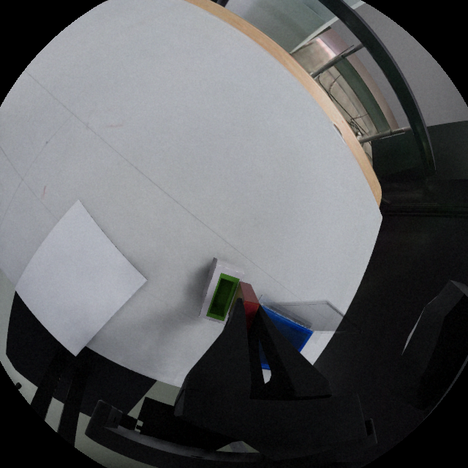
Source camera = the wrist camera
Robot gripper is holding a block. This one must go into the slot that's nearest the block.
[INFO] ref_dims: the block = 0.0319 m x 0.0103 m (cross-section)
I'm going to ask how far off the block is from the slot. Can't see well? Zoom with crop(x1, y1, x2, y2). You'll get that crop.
crop(180, 250, 300, 370)
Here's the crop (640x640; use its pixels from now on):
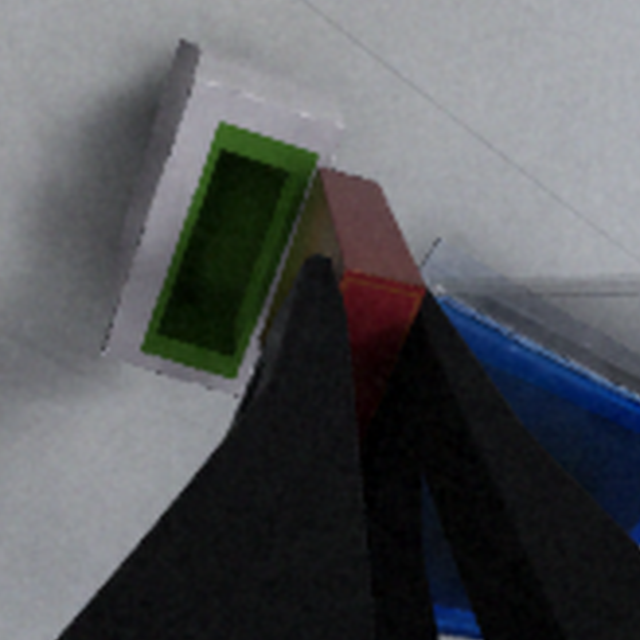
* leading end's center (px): (317, 260)
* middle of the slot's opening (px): (227, 257)
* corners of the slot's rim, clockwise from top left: (220, 148), (301, 174), (233, 357), (156, 333)
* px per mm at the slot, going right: 6.0
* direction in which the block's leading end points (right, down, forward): [-0.05, -0.04, 1.00]
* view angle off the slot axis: 21 degrees
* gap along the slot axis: 5 mm

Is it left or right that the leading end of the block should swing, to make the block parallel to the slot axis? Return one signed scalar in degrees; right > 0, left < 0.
1

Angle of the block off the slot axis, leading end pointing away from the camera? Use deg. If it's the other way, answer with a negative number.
-1

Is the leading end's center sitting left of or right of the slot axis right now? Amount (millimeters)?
right, 15 mm

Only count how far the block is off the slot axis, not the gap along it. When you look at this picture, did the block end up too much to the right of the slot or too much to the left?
right
